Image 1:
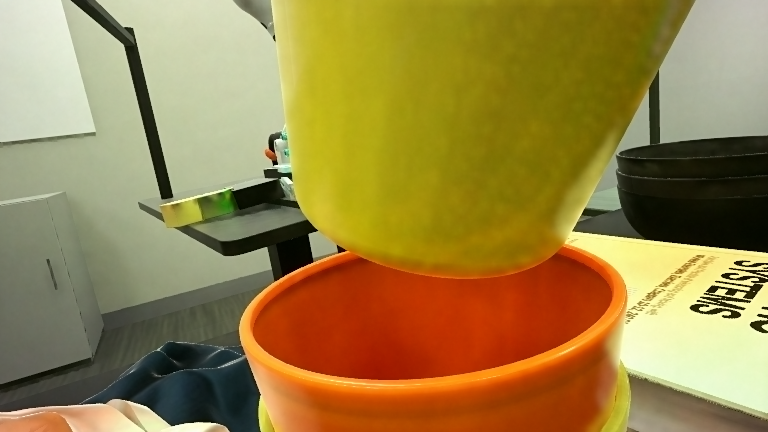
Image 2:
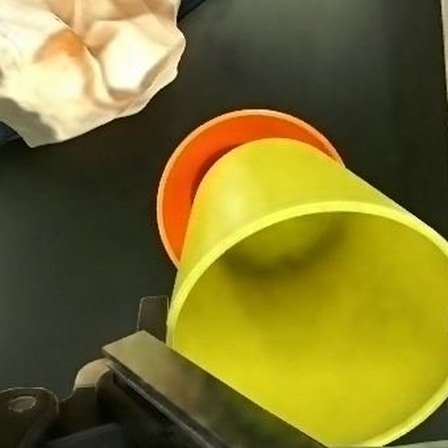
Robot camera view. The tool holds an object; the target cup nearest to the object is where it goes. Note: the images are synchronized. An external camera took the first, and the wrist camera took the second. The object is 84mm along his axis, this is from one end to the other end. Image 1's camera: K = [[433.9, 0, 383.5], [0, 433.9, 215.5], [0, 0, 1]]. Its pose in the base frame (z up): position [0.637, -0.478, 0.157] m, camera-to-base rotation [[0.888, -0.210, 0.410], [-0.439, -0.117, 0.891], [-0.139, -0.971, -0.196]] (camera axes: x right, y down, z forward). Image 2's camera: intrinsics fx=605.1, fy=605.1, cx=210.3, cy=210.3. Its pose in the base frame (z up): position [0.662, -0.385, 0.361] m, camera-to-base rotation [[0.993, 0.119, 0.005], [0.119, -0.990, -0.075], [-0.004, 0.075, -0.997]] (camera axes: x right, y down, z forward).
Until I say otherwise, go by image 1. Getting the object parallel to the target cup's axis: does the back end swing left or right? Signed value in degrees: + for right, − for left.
-15
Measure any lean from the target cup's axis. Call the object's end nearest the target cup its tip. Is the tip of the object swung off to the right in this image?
No.
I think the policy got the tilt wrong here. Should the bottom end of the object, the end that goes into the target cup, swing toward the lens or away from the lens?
toward
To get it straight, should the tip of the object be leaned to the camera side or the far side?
Lean it 14° to the camera side.
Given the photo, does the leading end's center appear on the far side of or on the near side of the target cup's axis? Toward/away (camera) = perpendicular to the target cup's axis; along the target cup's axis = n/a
Far side
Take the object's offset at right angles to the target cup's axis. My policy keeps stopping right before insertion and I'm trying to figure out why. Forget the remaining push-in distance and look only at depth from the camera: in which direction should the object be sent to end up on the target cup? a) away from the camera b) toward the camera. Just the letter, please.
b
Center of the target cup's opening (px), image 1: (422, 281)
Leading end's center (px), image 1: (426, 216)
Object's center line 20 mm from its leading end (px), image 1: (442, 126)
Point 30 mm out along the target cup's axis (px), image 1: (405, 142)
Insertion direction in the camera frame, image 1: [0.14, 0.97, 0.20]
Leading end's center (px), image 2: (269, 207)
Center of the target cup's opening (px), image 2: (255, 208)
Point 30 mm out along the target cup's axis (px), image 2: (261, 215)
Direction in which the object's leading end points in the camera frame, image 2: [-0.07, -0.41, 0.91]
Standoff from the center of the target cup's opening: 13.5 mm
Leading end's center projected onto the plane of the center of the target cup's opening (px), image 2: (265, 205)
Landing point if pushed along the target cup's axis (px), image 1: (433, 274)
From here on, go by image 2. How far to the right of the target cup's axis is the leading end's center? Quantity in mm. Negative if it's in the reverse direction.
4.2
